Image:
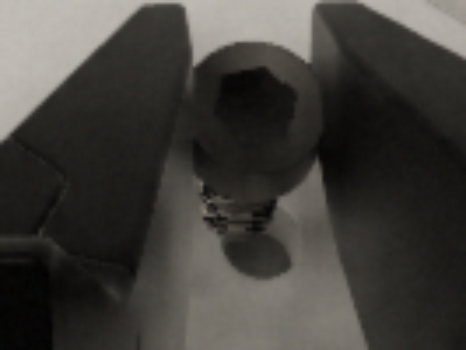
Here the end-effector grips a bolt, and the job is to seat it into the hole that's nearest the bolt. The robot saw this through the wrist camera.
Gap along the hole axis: 9.1 mm

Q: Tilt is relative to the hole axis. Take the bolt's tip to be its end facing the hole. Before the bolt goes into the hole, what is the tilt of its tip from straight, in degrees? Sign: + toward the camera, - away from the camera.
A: -3°

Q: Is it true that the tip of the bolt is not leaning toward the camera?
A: Yes
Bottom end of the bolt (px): (235, 204)
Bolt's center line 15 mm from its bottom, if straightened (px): (244, 147)
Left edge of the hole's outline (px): (222, 230)
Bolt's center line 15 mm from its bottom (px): (245, 156)
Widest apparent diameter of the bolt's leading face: 78 px
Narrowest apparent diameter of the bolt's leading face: 73 px
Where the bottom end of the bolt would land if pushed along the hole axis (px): (231, 233)
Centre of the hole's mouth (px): (261, 238)
